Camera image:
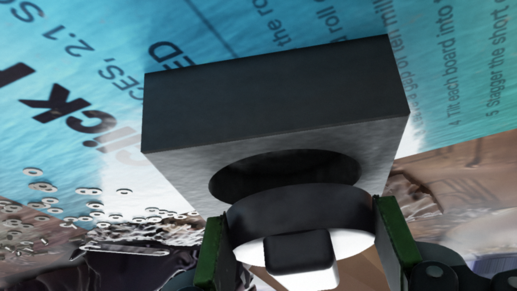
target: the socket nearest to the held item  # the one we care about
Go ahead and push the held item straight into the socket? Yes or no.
No. Move the held item 4 mm left and 11 mm closer to the camera. Then guide it straight in.
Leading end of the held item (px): [298, 210]
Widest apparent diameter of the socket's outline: 154 px
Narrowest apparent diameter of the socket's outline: 57 px
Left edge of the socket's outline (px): [209, 192]
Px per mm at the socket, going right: 2.4
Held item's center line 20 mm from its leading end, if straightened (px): [304, 257]
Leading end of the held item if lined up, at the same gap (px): [287, 203]
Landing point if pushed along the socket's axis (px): [295, 191]
